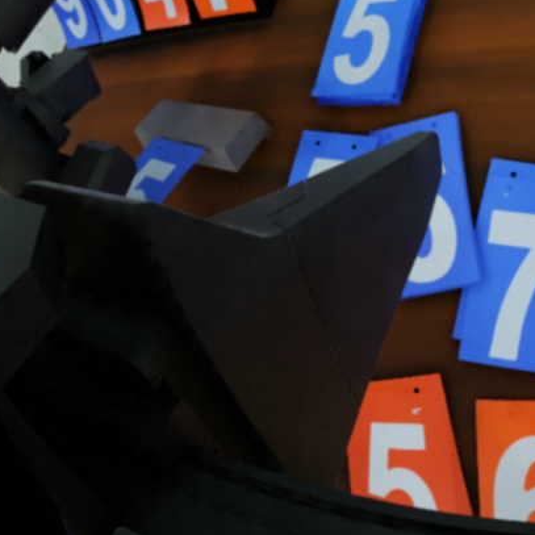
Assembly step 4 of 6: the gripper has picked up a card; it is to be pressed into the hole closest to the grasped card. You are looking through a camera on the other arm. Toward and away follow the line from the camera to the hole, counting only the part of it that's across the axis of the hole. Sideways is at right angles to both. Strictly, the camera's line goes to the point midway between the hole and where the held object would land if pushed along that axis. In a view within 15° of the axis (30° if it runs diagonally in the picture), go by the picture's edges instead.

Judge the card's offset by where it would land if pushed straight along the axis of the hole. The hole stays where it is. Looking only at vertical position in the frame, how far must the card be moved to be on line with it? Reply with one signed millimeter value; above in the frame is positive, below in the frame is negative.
-4.8 mm
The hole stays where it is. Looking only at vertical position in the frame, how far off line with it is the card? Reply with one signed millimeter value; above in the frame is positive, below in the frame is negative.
+4.8 mm
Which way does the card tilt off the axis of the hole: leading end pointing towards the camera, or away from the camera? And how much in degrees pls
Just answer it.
towards, 1 degree
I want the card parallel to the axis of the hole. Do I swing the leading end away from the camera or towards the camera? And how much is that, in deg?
away, 1 degree
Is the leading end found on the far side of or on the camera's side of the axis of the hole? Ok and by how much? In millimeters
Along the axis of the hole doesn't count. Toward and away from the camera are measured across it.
Unclear from this view: probably between 11.0 mm to the camera's side and 1.0 mm to the far side. A closer look or another angle would help.
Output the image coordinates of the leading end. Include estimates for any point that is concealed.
(179,142)
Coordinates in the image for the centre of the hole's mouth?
(183,145)
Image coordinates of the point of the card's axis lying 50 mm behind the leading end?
(146,182)
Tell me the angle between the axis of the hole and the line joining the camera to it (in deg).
65 degrees
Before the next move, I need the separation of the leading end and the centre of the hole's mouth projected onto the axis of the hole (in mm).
2.3 mm
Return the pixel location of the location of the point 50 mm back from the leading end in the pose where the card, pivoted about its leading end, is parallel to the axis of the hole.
(146,182)
